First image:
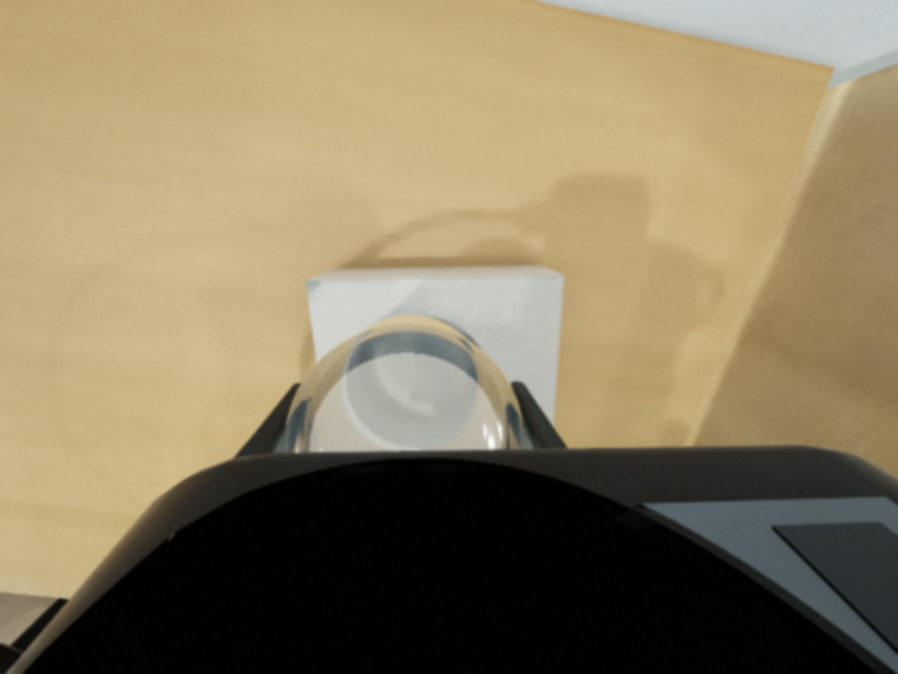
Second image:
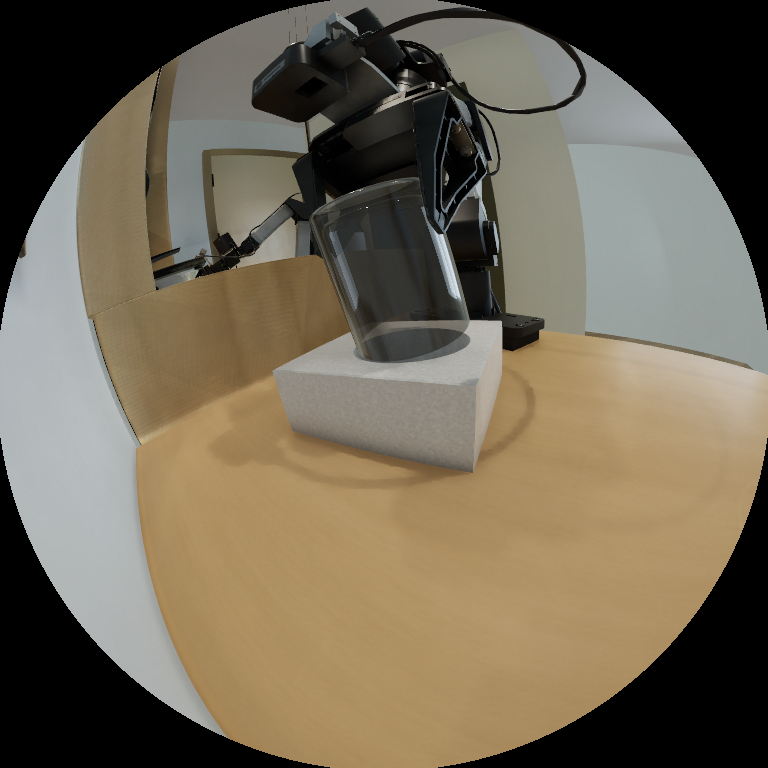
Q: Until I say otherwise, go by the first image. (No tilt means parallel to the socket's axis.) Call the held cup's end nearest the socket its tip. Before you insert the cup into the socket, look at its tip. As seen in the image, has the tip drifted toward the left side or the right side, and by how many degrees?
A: The left side, 1.7 degrees
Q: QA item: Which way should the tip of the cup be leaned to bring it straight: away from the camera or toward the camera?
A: The tip should be leaned 13.8° toward the camera.
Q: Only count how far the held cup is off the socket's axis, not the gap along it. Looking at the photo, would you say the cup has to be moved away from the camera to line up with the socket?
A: Yes
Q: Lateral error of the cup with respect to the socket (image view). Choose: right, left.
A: Left
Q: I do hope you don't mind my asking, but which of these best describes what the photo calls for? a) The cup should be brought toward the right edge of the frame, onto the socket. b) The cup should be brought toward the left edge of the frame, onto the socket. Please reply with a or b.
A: a
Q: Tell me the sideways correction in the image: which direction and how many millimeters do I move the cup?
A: Right, 3.8 mm
